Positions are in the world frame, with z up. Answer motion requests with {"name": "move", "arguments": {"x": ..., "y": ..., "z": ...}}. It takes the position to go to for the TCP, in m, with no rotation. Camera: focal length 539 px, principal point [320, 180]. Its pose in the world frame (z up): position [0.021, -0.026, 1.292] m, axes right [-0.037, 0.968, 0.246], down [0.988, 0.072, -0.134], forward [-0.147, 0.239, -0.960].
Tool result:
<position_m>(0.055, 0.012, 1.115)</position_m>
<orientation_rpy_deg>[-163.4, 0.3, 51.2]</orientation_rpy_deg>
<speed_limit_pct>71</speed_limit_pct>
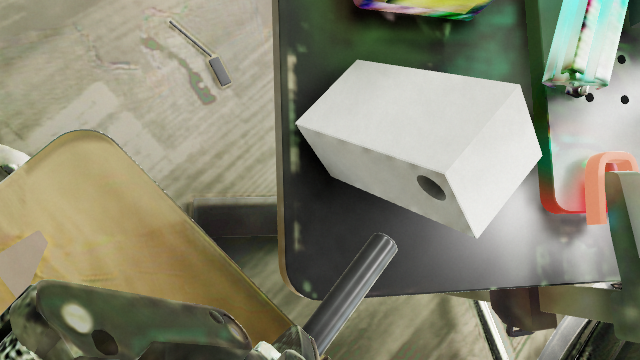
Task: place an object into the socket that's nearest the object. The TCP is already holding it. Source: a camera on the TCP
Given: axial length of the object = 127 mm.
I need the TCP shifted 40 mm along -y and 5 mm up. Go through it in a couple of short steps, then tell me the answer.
Now at (0.055, 0.012, 1.115)
Move by (0.000, -0.040, 0.005)
x: 0.055 + 0.000 = 0.055
y: 0.012 - 0.040 = -0.028
z: 1.115 + 0.005 = 1.120
So: {"name": "move", "arguments": {"x": 0.055, "y": -0.028, "z": 1.120}}
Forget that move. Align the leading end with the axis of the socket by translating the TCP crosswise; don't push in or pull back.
{"name": "move", "arguments": {"x": 0.056, "y": 0.013, "z": 1.109}}
